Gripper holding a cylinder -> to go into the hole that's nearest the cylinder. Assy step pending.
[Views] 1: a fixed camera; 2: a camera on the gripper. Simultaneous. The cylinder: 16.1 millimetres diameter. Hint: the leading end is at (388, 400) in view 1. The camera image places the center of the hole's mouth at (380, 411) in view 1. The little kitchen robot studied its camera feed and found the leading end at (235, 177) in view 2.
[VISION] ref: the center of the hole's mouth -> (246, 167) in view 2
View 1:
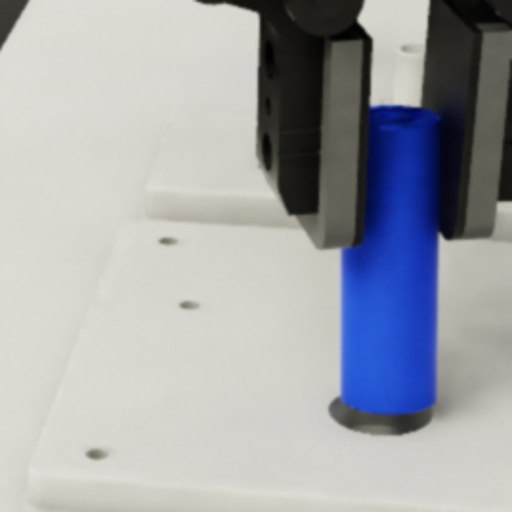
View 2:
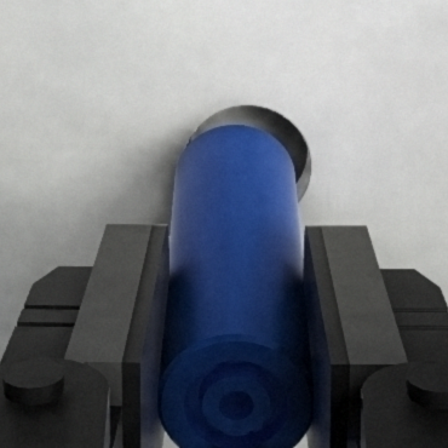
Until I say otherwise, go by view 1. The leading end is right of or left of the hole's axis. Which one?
right
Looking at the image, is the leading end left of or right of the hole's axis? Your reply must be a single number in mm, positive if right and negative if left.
1.2
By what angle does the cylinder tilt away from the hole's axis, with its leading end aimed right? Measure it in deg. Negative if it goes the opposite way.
2
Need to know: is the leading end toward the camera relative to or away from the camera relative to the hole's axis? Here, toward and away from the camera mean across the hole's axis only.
away
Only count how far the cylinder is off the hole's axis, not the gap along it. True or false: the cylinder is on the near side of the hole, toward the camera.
False
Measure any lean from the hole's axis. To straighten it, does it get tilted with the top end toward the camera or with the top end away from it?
Top toward
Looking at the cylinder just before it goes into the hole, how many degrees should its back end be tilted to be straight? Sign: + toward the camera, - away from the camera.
+7°
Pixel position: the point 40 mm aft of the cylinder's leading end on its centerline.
(390, 170)
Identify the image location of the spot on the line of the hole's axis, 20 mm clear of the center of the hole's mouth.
(385, 302)
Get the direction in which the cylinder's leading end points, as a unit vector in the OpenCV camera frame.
[0.04, 0.97, 0.25]
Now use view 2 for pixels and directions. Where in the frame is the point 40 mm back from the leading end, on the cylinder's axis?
(236, 351)
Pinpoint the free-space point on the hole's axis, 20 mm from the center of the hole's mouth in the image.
(249, 223)
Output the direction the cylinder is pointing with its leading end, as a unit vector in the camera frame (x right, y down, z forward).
[0.01, -0.33, 0.94]
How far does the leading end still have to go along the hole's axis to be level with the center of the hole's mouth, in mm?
1.5 mm
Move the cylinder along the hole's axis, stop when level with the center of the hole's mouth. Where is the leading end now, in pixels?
(234, 173)
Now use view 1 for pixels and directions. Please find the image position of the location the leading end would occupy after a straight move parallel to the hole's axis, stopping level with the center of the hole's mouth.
(388, 407)
